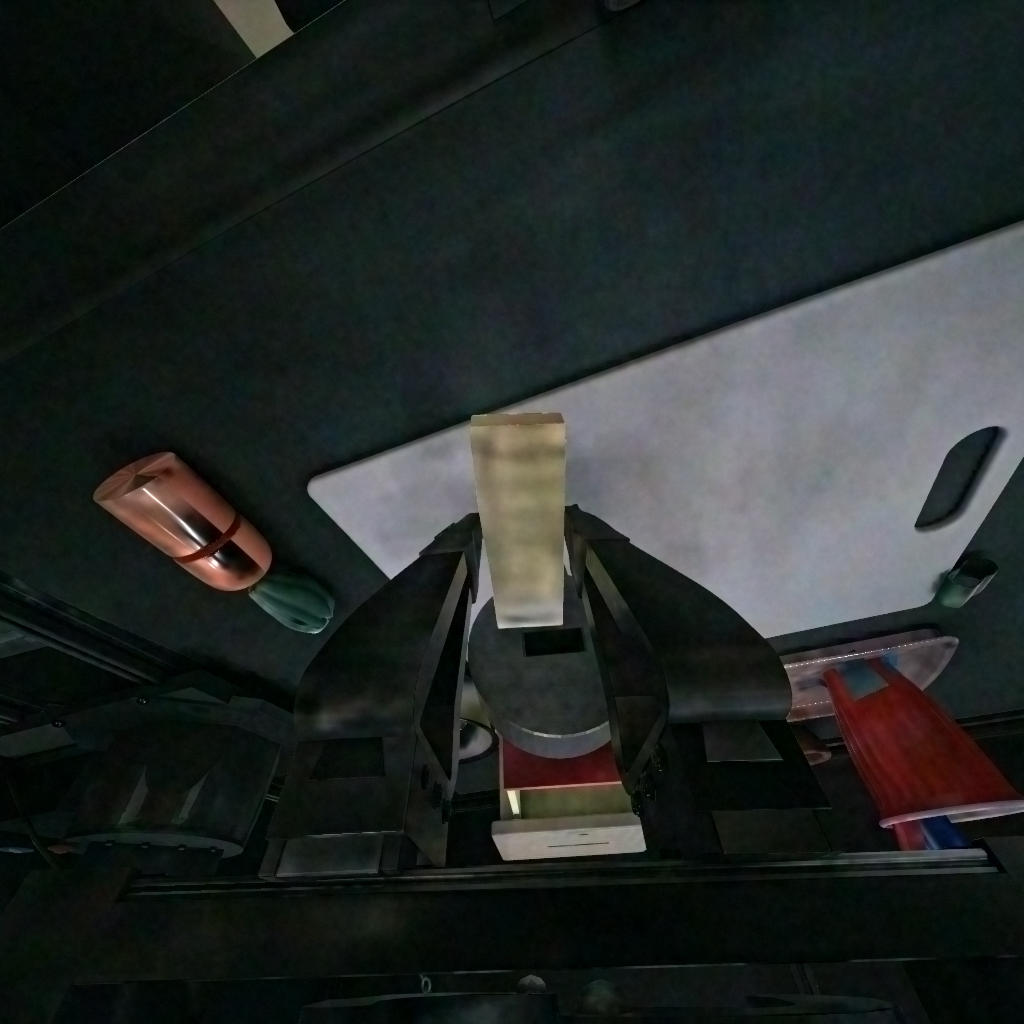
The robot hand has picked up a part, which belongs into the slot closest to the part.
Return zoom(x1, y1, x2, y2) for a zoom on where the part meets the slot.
zoom(350, 370, 690, 710)
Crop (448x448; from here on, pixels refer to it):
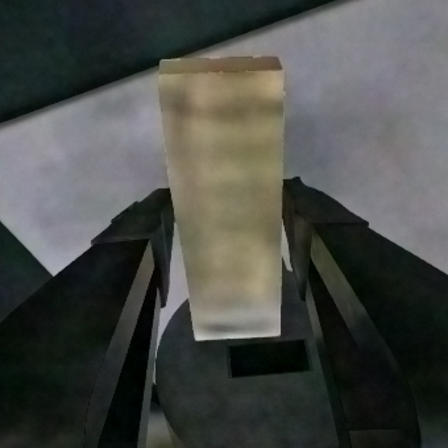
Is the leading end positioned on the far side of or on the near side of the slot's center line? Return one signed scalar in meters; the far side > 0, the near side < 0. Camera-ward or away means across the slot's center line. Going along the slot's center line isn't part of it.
-0.006
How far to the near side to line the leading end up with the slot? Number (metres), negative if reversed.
-0.006
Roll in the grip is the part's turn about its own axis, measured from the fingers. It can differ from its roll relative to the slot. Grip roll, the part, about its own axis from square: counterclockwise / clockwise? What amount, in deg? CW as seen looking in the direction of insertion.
0°
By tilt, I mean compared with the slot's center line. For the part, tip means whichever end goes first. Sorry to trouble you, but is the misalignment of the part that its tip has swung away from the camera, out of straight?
No
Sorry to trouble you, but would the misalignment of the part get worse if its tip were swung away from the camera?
No
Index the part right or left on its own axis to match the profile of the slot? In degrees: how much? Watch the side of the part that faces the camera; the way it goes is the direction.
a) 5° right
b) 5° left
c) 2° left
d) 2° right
d
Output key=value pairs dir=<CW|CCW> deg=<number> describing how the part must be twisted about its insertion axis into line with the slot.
dir=CCW deg=2
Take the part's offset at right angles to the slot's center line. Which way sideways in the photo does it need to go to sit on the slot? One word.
right
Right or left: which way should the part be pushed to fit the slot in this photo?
It should be pushed to the right.
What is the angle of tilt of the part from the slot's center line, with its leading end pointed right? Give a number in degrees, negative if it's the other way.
0
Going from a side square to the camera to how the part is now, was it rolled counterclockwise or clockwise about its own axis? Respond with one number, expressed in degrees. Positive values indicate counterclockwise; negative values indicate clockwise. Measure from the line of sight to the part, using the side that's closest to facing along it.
0
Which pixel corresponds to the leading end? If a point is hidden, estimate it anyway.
x=236, y=326
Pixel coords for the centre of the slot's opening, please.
x=268, y=357
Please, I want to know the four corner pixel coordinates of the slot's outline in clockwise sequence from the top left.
x=228, y=346, x=304, y=339, x=310, y=369, x=231, y=376
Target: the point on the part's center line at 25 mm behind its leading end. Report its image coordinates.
x=232, y=259
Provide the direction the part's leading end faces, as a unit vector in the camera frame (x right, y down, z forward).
[0.07, 0.86, 0.51]
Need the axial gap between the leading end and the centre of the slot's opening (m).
0.028
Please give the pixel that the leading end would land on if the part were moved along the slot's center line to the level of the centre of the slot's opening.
x=240, y=373
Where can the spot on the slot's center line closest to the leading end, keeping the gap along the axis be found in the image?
x=268, y=309
